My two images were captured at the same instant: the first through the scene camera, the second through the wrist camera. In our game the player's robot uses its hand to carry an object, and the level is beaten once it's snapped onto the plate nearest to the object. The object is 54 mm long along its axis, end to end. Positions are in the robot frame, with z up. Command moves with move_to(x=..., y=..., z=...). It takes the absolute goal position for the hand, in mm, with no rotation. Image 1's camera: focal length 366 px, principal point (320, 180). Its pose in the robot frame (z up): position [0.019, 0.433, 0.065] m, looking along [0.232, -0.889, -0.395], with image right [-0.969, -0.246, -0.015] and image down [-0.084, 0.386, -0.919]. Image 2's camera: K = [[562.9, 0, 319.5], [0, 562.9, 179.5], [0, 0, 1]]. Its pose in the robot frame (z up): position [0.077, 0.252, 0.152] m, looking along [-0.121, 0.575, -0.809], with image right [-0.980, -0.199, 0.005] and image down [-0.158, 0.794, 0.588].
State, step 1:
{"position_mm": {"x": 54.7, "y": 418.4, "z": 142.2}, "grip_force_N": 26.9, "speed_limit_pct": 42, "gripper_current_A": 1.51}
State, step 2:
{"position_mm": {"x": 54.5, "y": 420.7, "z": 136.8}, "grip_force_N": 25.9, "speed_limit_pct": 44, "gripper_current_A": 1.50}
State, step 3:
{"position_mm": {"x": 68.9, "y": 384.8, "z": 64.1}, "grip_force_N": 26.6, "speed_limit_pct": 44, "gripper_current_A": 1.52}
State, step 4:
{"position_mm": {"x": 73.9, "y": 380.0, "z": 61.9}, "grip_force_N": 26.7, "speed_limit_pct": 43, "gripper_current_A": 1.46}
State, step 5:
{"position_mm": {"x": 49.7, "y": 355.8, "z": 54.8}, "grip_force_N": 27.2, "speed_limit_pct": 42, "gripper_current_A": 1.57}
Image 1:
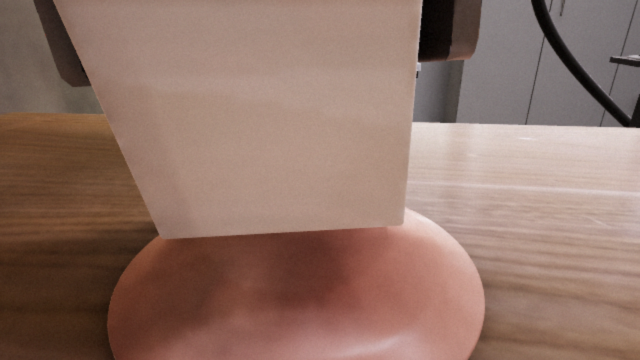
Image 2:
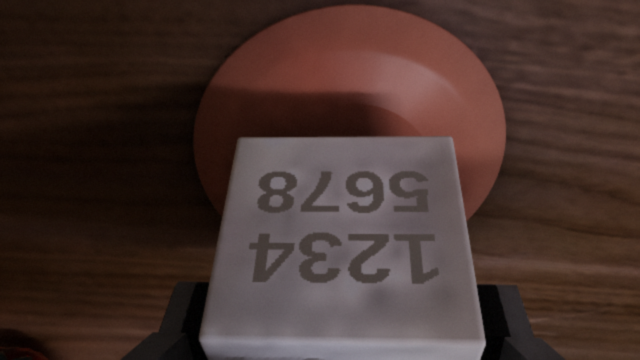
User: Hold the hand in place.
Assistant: move_to(x=49.7, y=355.8, z=54.8)
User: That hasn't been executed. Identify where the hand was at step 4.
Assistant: {"x": 73.9, "y": 380.0, "z": 61.9}
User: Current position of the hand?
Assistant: {"x": 49.7, "y": 355.8, "z": 54.8}
